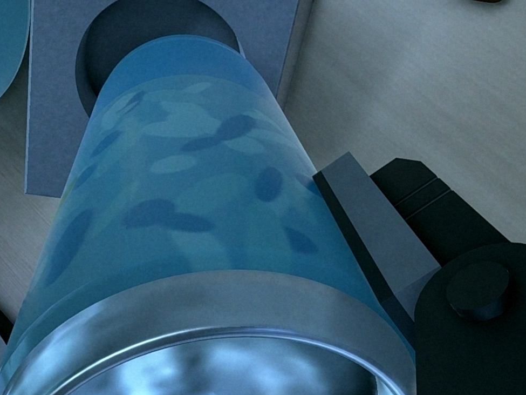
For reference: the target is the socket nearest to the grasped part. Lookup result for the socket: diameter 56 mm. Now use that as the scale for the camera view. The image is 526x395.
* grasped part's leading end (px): (187, 122)
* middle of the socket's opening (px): (163, 81)
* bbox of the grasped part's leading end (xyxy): [98, 34, 270, 198]
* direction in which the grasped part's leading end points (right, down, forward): [-0.16, -0.47, 0.87]
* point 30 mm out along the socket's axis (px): (162, 109)
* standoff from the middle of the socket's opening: 25.0 mm
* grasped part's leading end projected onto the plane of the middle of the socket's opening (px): (185, 97)
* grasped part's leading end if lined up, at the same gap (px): (162, 103)
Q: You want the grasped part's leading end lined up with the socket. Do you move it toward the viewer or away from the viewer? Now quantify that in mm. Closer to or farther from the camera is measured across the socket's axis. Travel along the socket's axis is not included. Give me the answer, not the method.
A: toward, 5.5 mm
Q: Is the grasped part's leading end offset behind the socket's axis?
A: yes
